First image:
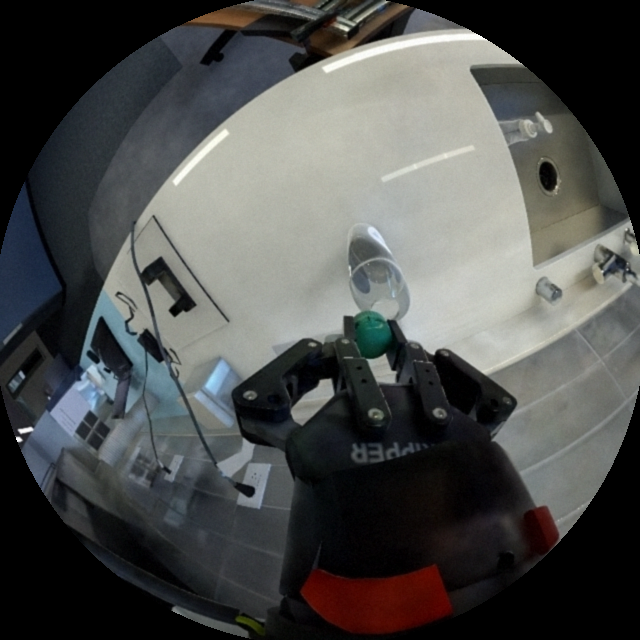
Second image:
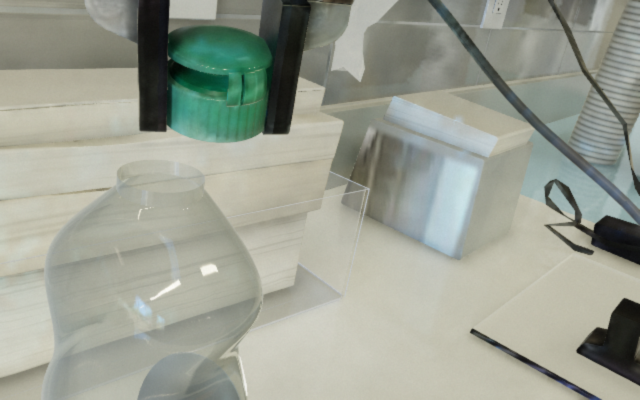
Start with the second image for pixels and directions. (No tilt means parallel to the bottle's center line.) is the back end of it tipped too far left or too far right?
left
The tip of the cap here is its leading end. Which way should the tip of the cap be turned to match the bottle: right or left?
Left
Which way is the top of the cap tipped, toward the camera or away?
toward
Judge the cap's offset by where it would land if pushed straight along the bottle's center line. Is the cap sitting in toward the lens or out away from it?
out
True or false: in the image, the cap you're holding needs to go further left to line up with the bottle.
True
